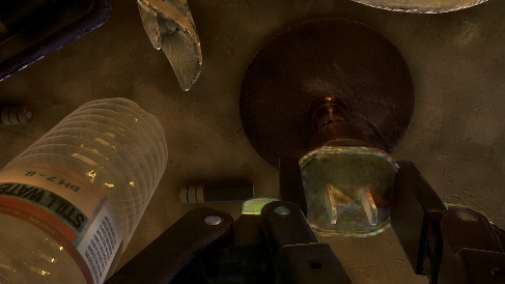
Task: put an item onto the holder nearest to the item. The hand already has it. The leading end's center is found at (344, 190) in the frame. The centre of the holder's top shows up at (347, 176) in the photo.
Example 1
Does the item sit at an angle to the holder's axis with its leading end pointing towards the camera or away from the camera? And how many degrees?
1° towards

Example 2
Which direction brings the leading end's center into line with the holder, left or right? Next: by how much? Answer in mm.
2 mm right

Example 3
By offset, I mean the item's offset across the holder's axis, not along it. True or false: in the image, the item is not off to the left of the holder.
False

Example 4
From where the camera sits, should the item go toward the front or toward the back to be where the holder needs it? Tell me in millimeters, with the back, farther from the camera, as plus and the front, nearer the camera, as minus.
+1 mm
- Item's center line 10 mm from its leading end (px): (349, 204)
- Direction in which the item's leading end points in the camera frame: [0.07, -0.34, 0.94]
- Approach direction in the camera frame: [0.09, -0.34, 0.94]
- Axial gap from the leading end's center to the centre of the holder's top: 12 mm
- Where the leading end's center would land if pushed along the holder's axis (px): (340, 174)
